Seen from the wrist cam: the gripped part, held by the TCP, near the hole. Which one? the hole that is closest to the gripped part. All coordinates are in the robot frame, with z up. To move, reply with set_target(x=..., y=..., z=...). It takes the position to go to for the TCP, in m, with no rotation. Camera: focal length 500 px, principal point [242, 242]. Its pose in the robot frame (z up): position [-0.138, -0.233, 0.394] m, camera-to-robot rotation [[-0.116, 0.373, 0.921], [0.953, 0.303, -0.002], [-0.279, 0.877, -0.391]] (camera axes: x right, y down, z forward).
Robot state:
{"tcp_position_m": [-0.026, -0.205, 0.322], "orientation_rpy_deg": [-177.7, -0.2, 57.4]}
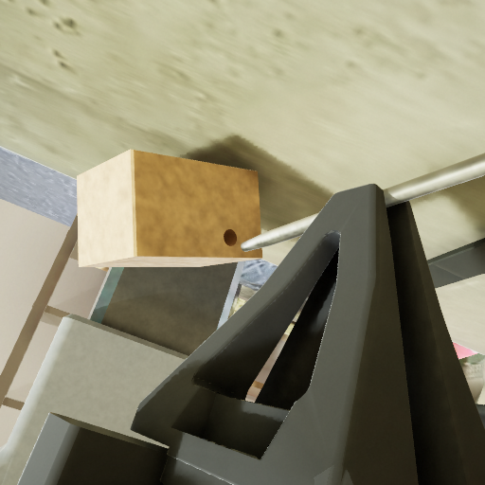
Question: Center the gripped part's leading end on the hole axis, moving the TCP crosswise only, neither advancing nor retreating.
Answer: set_target(x=-0.029, y=-0.209, z=0.321)
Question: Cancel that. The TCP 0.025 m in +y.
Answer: set_target(x=-0.026, y=-0.180, z=0.322)
